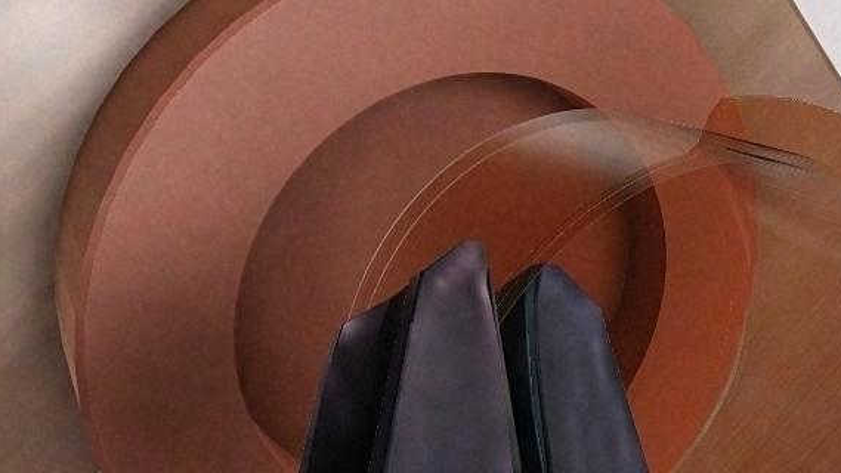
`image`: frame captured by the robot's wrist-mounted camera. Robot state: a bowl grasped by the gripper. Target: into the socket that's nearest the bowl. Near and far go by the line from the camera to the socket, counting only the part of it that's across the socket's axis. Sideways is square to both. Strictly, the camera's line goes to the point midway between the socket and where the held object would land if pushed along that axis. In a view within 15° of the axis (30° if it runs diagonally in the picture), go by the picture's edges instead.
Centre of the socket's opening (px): (472, 303)
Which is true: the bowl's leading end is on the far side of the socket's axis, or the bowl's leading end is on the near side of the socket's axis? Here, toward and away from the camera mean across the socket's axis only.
Far side
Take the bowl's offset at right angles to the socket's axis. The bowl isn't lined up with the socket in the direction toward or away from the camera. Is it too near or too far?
Too far
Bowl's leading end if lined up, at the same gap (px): (525, 348)
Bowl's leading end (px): (565, 339)
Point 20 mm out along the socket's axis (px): (523, 346)
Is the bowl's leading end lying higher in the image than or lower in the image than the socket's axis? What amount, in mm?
5.1 mm higher
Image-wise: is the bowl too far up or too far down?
Too far up
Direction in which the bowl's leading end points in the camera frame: [-0.49, -0.23, 0.84]
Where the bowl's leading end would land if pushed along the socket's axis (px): (509, 296)
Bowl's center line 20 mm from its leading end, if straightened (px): (630, 389)
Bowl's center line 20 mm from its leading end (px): (631, 389)
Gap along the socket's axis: 21.0 mm
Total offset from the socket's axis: 7.4 mm
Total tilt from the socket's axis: 0 deg
